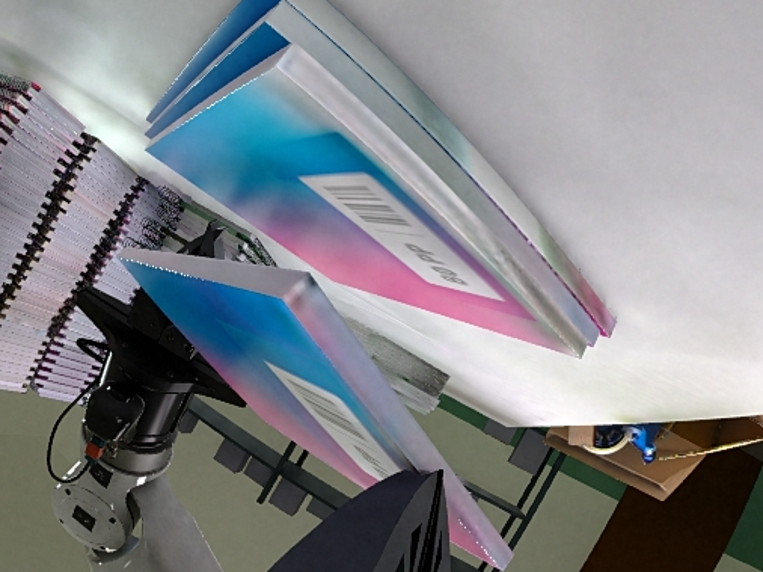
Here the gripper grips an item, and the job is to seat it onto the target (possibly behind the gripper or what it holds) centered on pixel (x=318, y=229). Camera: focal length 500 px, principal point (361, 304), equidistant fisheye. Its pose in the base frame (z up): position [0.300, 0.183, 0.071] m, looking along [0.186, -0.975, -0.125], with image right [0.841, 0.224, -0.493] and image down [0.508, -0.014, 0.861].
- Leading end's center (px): (279, 379)
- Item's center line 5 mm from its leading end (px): (271, 387)
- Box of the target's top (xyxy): [143, 64, 582, 359]
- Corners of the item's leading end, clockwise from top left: (126, 246), (309, 271), (514, 554), (271, 411)
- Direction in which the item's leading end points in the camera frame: [0.63, -0.68, 0.37]
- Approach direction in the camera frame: [0.49, -0.86, 0.13]
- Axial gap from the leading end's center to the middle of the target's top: 65 mm
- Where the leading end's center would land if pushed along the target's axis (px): (354, 249)
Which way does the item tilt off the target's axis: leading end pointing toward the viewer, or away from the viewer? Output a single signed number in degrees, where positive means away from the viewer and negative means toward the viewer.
14
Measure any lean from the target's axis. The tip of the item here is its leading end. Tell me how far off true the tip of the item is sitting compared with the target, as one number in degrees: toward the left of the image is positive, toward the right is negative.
-14°
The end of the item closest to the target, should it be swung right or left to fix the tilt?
It should be swung left.
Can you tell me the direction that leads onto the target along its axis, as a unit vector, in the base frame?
[0.00, 0.00, -1.00]
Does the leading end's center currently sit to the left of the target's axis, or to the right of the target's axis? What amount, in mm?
18 mm right
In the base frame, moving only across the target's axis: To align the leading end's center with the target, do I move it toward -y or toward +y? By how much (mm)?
Can't tell exactly from this view: somewhere between 15 mm -y and 2 mm -y. A closer look or another angle would help.
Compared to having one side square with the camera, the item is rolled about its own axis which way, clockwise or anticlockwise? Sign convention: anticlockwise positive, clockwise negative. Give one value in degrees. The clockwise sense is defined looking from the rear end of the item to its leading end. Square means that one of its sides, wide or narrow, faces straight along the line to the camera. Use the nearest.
-31
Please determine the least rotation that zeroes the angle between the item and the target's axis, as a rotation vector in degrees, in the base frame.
[13, 15, 0]
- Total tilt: 19 degrees
